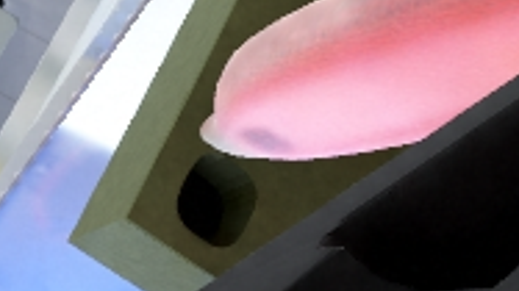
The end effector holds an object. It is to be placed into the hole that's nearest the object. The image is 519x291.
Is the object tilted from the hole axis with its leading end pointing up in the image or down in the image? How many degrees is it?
2° up
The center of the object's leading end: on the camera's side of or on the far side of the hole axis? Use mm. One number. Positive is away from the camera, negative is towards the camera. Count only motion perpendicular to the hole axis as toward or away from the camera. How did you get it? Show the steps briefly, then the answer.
Leading end at x=213, y=131, hole at x=217, y=200
Gap along the axis ≈ 9.9 mm
Pushed straight in, it lands at x=181, y=146
Its miss has a component of 13.0 px towards the camera
Scale that way ≈ 5.28 px/mm
Offset = 13.0 / 5.28 = 2.5 mm
Answer: -2.5
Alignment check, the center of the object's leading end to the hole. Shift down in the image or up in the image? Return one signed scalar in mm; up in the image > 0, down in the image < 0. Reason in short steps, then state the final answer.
Leading end at x=213, y=131, hole at x=217, y=200
Gap along the axis ≈ 9.9 mm
Pushed straight in, it lands at x=181, y=146
Its miss has a component of 63.8 px up in the image
Scale that way ≈ 6.22 px/mm
Offset = 63.8 / 6.22 = 10.3 mm
Answer: -10.3
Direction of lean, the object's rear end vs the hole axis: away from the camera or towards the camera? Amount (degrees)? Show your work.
If it were straight, the object would be seen about 35° from end-on
It's seen about 28° from end-on
Its rear end leans 35 - 28 = 7° towards the camera, so its leading end points away from the camera
Answer: 7° towards
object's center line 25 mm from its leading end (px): x=290, y=104
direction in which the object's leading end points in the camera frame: [-0.58, 0.21, 0.79]
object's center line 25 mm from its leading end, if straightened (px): x=303, y=92
